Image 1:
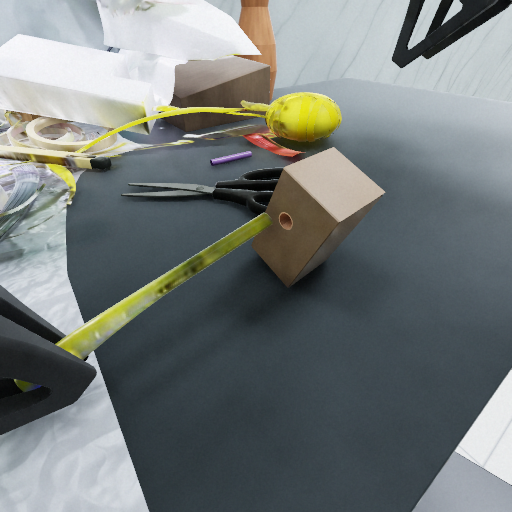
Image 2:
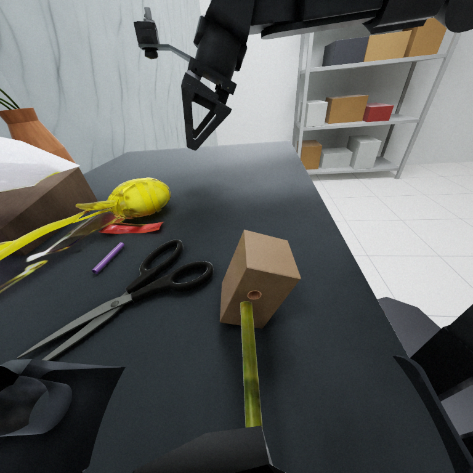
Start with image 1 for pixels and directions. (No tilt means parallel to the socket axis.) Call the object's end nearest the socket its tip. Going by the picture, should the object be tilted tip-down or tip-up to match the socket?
tip-down
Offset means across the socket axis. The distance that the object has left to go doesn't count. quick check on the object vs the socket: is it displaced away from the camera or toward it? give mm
away from the camera, 3.0 mm
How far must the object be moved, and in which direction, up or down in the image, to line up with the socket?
5.5 mm down
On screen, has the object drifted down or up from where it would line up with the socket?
Up
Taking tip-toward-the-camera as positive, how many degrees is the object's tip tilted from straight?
5 degrees
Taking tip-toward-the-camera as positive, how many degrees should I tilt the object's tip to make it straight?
-5 degrees
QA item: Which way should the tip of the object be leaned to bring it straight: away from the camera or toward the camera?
The tip should be leaned 5° away from the camera.
